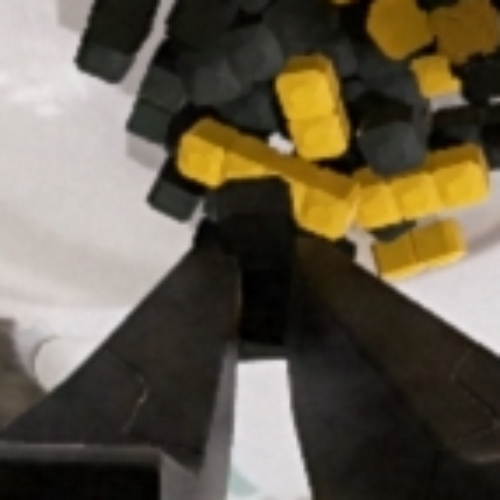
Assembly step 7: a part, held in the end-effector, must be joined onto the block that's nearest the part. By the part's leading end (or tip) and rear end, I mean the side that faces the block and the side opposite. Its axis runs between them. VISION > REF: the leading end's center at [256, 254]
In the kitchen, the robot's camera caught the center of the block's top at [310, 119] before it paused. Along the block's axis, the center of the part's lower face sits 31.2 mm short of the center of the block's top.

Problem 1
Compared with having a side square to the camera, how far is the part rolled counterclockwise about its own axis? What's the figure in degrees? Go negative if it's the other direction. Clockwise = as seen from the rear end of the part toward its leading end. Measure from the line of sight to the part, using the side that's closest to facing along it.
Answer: -2
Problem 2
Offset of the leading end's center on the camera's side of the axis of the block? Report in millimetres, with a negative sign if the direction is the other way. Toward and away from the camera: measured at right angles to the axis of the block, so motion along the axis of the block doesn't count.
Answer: -1.0
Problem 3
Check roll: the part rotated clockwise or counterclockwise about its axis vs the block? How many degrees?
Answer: 15° clockwise
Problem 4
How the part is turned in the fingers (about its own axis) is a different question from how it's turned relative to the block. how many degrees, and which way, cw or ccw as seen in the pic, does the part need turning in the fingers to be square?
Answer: 5° cw
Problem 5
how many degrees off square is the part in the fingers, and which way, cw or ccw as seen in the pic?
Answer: 5° ccw
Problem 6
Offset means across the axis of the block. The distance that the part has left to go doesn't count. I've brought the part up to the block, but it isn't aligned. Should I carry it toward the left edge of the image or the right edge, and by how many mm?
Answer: The right edge, 1.7 mm
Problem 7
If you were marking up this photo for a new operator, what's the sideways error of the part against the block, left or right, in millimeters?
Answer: Left, 1.7 mm
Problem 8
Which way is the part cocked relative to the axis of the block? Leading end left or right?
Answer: Left
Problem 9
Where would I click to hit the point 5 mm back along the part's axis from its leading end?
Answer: [258, 283]
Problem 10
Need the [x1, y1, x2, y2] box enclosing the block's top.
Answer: [274, 73, 344, 162]
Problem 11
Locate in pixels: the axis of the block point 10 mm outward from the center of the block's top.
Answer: [299, 156]
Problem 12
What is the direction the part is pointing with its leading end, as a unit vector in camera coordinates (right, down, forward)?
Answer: [-0.04, -0.51, 0.86]
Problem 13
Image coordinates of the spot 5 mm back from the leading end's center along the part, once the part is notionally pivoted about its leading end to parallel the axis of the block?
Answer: [247, 281]
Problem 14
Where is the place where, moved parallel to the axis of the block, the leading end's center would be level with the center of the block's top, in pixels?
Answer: [297, 121]
